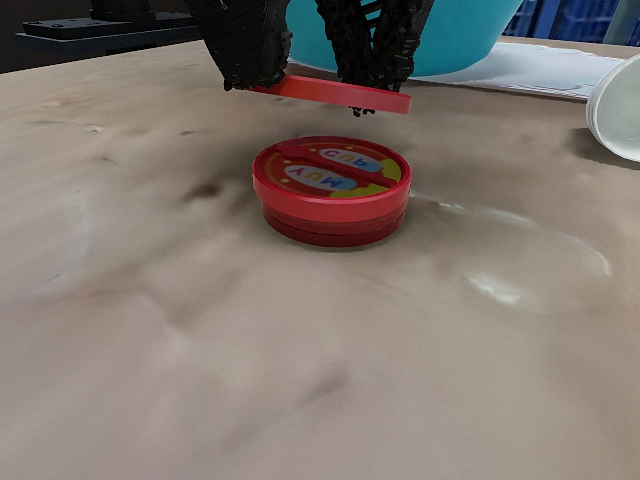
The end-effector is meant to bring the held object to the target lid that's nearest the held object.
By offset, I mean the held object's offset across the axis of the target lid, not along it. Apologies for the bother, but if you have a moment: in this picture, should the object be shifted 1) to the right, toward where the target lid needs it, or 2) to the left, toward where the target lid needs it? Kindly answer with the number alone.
1
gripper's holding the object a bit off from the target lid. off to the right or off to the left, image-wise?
to the left
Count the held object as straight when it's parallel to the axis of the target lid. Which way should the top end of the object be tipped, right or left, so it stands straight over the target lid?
It should be tipped left.
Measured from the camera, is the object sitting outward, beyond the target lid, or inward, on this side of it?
Inward
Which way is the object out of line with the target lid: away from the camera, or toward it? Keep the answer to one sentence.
It is out of line toward the camera.
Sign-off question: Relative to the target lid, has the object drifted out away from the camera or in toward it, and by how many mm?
In toward the camera, 4 mm
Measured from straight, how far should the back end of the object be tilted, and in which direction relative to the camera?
14°, toward the camera
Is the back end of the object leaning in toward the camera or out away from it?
away
